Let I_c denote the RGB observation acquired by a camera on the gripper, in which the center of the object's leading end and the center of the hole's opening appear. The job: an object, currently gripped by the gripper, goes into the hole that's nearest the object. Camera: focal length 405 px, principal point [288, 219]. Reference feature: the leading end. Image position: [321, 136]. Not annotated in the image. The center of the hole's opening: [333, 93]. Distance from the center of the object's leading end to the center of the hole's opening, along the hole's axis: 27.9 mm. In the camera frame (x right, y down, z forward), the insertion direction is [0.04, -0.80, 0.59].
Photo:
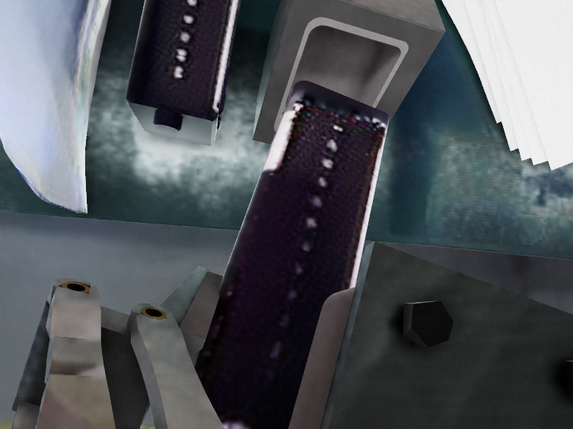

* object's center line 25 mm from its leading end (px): [310, 173]
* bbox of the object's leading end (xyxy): [268, 74, 391, 182]
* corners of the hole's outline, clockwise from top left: [313, 21], [403, 48], [349, 147], [276, 130]
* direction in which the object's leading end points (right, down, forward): [0.26, -0.85, 0.45]
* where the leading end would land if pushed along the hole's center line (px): [321, 104]
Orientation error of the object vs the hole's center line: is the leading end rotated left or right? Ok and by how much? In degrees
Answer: 14.1° right
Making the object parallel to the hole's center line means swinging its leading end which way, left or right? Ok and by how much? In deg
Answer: 14.1° left
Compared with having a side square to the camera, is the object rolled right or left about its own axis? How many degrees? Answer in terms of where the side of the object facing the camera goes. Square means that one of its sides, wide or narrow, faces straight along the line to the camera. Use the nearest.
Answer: 8.3° right
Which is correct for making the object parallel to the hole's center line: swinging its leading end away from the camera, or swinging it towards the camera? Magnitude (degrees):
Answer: 6.9° away
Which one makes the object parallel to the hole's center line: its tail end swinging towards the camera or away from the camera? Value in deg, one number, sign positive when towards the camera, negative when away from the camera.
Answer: 6.9
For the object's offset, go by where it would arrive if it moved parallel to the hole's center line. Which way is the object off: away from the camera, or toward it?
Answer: away
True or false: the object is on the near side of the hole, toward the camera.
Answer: False
